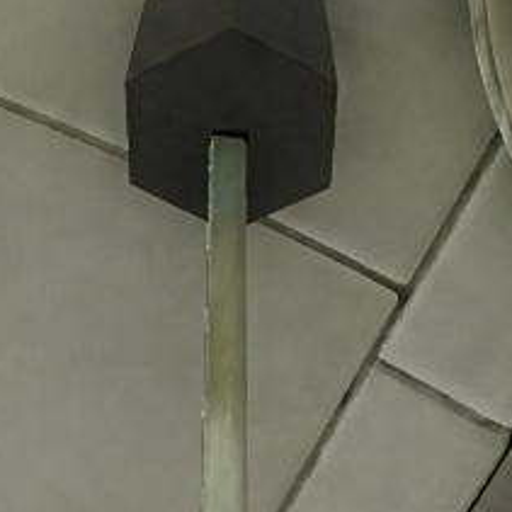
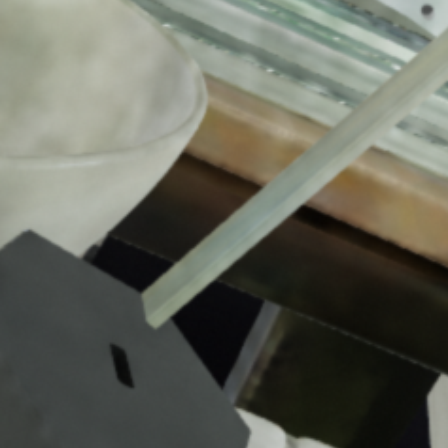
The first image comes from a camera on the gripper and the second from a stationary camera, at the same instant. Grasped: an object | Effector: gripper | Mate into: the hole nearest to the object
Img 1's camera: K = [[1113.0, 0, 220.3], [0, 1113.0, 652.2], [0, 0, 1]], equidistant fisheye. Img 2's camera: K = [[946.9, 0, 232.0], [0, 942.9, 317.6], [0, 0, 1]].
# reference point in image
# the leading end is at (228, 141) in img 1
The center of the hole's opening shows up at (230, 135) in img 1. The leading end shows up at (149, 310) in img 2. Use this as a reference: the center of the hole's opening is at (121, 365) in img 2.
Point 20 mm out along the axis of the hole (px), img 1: (228, 199)
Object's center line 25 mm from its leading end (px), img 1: (227, 243)
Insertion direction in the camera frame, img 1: [0.02, -0.80, 0.60]
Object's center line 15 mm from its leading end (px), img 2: (275, 201)
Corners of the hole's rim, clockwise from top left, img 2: (108, 341), (124, 349), (134, 389), (118, 381)
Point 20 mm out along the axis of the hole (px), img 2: (269, 217)
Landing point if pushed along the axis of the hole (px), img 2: (102, 357)
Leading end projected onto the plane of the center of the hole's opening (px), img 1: (228, 122)
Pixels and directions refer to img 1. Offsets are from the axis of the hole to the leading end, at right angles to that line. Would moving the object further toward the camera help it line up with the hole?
No
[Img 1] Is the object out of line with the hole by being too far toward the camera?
Yes
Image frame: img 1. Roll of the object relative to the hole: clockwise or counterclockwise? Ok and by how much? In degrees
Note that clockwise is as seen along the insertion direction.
8° clockwise
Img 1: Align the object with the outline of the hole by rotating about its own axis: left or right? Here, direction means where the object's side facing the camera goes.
Left
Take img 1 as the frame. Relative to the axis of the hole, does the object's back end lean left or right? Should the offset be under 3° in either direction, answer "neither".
neither
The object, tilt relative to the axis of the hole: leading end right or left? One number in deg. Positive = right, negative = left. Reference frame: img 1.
-1
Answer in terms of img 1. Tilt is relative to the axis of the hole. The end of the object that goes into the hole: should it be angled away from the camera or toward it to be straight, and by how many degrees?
Away from the camera, 6°
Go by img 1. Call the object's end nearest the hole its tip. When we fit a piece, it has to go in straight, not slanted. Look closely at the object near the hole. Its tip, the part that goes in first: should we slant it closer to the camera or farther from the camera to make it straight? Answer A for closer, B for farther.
B
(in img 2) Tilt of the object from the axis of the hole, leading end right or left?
Left
